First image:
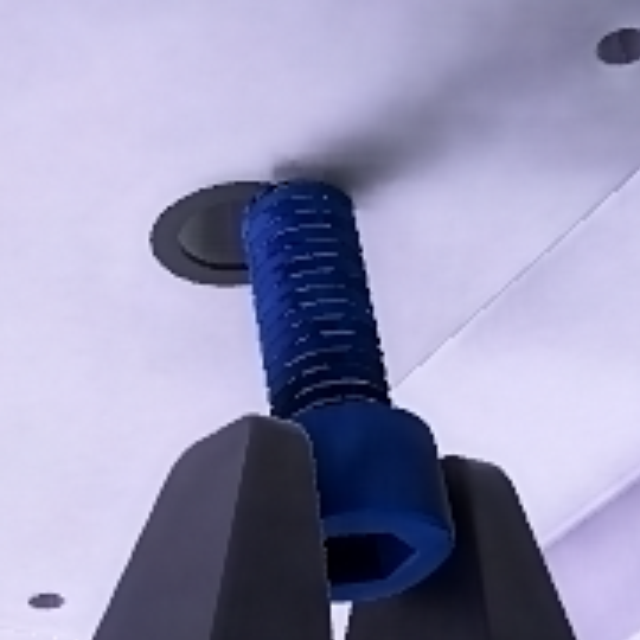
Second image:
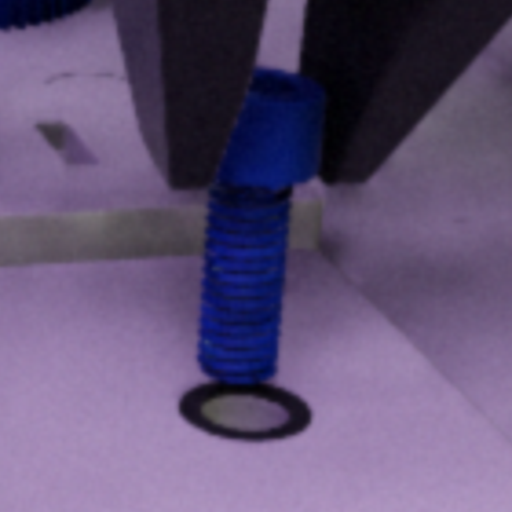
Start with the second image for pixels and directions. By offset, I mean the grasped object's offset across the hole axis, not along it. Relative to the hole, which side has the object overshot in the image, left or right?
Left
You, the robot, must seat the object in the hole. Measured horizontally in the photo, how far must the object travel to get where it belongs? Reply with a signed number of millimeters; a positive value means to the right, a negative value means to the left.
+1.2 mm
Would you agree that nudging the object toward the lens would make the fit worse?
No
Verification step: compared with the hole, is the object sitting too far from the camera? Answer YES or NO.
YES
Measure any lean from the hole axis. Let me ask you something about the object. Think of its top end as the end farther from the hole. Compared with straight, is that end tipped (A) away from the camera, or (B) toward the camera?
A
